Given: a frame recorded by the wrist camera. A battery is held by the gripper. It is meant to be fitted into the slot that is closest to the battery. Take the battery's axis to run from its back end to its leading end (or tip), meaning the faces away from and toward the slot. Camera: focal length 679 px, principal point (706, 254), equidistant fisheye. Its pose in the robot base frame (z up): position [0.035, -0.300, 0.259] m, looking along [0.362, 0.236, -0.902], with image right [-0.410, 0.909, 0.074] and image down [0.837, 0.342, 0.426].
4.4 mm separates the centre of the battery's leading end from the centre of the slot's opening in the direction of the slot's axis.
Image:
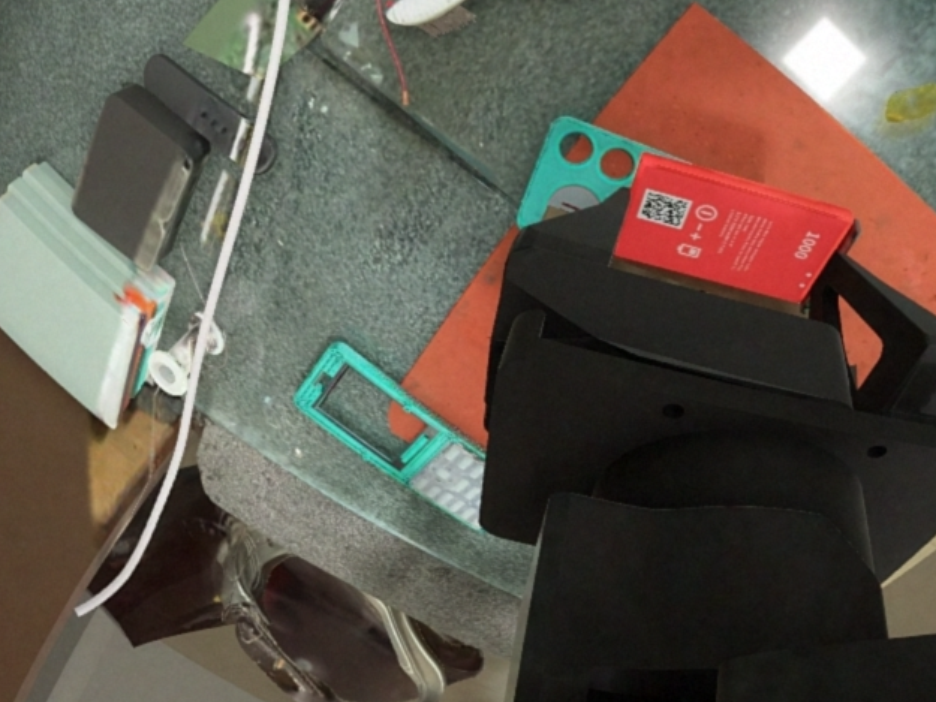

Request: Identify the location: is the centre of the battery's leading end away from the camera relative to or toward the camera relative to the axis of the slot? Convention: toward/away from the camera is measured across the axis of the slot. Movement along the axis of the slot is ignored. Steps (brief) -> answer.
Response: Leading end at (711, 278), slot at (681, 290)
Gap along the axis ≈ 4.4 mm
Pushed straight in, it lands at (705, 287)
Its miss has a component of 15.3 px away from the camera
Scale that way ≈ 1.85 px/mm
Offset = 15.3 / 1.85 = 8.3 mm
So: away
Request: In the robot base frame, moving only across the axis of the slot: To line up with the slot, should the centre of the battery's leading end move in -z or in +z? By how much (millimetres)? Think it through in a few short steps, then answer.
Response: Move right ≈ -6.5 mm, along [0.08, 0.95, 0.29]
Move away from the camera ≈ -8.2 mm, along [-0.24, 0.30, -0.92]
z: -6.5 × 0.29 + -8.2 × -0.92 = 5.7 mm
So: 5.7 mm +z
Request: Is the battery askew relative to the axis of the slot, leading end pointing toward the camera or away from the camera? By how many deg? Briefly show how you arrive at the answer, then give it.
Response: Leading end at (711, 278)
30 mm back along its center line: (741, 216)
If it were straight, that would be at (751, 212)
The difference has a component of 7.8 px toward the camera
At about 1.65 px/mm, that's 7.8 / 1.65 = 4.7 mm
Its back end leans asin(4.7 / 30) = 9° that way, so its leading end points away from the camera
So: 9° away
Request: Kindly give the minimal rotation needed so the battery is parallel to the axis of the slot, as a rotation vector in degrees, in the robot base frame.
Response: [-2, -7, -6]
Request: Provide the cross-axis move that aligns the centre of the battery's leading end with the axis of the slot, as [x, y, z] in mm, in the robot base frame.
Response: [1.5, -8.6, 5.7]
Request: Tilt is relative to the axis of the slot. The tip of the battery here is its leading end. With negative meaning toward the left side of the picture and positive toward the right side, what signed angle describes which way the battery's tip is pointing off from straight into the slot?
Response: +4°
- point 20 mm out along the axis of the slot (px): (706, 247)
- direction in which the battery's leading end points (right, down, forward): [-0.30, 0.65, 0.70]
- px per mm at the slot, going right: 3.0
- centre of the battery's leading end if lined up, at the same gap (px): (686, 281)
